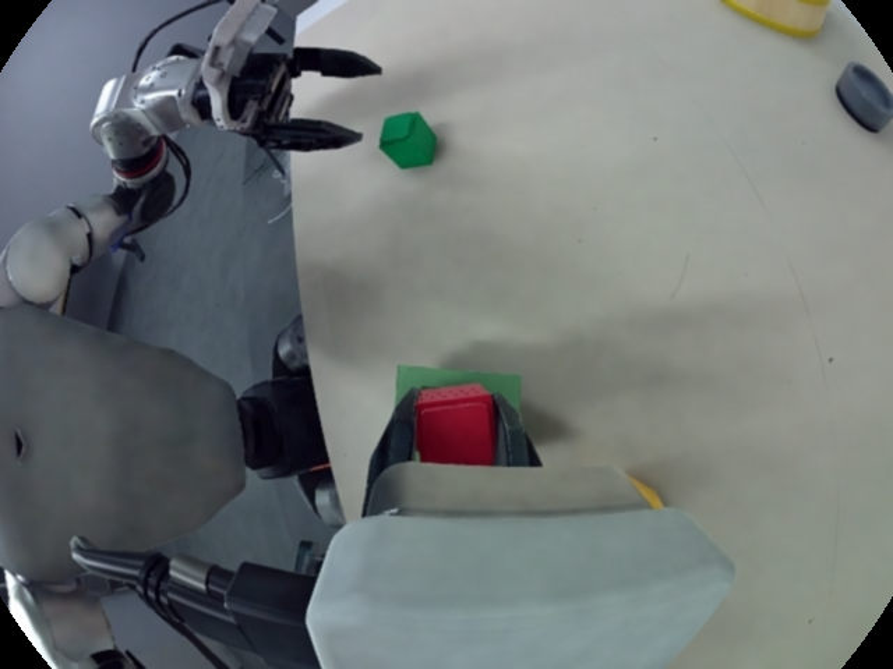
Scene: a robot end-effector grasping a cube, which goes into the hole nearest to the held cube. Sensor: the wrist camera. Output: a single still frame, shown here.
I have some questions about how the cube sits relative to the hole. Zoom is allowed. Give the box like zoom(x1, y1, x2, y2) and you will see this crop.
zoom(390, 360, 530, 500)
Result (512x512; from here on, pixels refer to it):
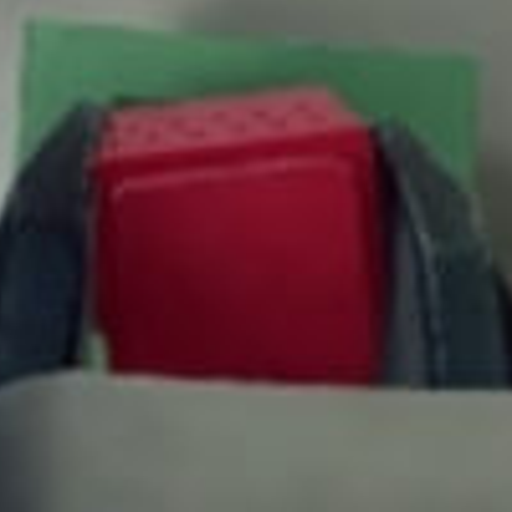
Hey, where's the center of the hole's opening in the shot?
(223, 224)
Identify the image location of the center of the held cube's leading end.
(223, 211)
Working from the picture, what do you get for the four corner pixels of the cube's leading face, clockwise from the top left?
(94, 113), (325, 85), (349, 303), (124, 331)
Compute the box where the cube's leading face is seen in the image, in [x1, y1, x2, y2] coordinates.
[94, 85, 349, 331]
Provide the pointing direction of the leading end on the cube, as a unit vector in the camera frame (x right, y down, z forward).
[-0.04, 0.02, 1.00]
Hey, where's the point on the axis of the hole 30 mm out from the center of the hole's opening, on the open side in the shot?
(253, 227)
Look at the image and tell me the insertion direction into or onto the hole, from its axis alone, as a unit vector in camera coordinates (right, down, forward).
[-0.10, 0.23, 0.97]
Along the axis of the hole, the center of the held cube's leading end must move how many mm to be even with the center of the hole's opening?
Hard to tell from nearly end-on: probably 0 to 8 mm. A side view would help.
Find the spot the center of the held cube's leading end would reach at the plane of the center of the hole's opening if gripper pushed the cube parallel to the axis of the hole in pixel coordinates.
(220, 211)
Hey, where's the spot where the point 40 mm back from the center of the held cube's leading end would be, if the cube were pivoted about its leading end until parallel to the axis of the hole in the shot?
(267, 210)
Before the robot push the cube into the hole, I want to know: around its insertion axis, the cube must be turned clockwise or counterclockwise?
Clockwise
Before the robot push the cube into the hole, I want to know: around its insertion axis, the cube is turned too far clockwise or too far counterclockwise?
Too far counterclockwise
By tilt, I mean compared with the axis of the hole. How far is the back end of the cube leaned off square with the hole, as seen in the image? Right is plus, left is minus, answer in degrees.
-4°
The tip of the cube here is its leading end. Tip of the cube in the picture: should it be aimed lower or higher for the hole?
lower
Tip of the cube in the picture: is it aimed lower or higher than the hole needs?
higher
